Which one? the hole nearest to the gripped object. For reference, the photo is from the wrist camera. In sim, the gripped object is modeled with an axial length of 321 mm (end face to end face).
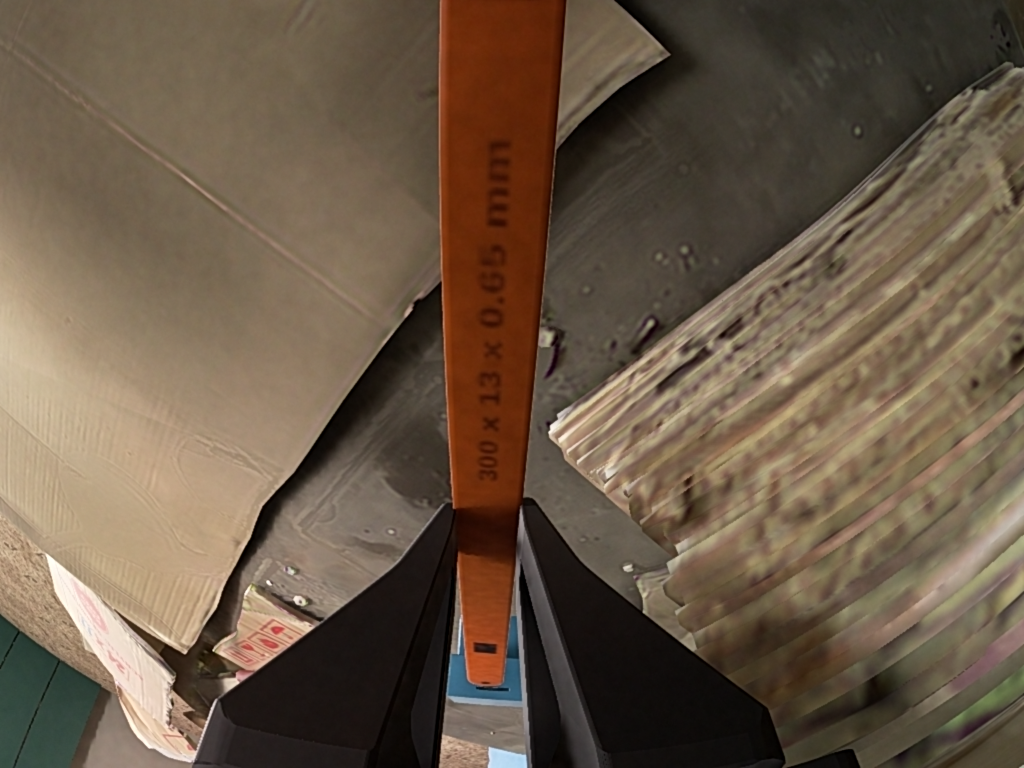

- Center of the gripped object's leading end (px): x=485, y=685
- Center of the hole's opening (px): x=492, y=689
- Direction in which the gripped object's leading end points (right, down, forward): [-0.05, 0.77, 0.64]
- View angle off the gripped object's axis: 16°
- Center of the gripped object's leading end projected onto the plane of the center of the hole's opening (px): x=487, y=689
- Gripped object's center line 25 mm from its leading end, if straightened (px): x=482, y=677
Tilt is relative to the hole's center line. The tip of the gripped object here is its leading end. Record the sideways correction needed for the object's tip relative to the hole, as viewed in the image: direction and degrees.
Right, 3°
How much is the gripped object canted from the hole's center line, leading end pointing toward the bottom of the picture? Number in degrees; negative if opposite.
9
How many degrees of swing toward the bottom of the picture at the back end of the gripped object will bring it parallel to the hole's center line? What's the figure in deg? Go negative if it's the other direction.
9
